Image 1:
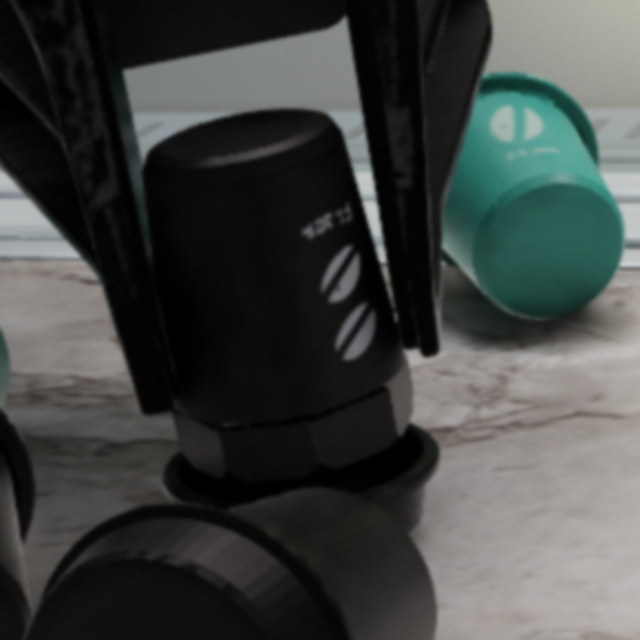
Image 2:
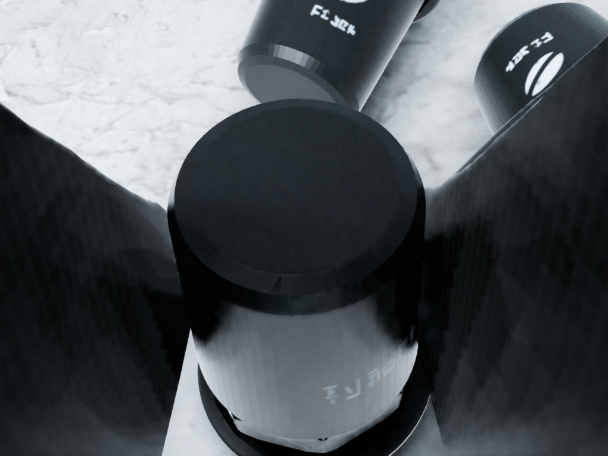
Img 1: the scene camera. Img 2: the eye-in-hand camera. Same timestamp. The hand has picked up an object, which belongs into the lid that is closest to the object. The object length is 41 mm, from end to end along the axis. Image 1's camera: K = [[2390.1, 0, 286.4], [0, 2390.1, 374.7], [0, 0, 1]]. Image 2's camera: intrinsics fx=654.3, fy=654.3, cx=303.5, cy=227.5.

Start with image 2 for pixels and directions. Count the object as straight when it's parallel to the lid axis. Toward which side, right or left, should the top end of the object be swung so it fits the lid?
left
